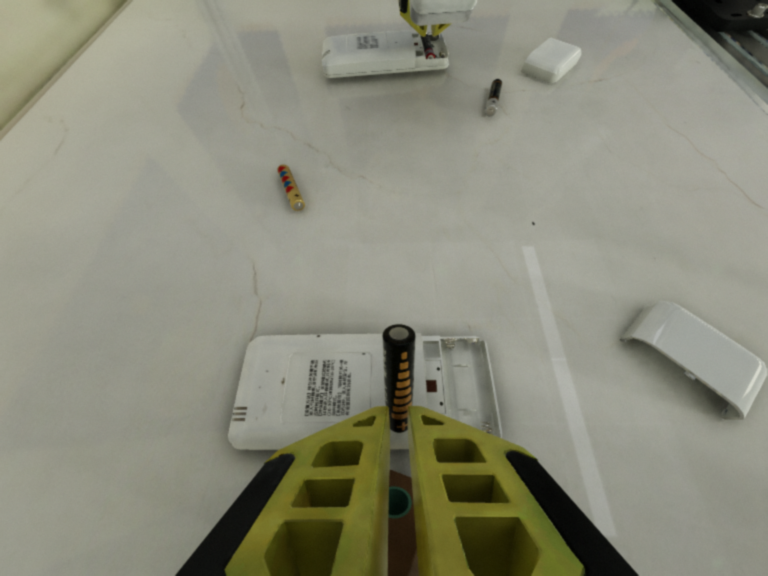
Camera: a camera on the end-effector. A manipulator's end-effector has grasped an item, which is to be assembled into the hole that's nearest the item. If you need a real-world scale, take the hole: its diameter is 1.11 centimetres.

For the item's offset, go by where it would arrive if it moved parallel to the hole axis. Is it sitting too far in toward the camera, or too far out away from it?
Too far out away from it
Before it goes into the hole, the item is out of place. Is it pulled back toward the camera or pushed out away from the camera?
Pushed out
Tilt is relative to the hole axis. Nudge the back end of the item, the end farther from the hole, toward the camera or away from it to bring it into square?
Away from it
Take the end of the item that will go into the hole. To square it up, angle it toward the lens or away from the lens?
Toward the lens
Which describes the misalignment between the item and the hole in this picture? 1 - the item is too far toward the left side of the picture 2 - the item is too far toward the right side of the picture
2
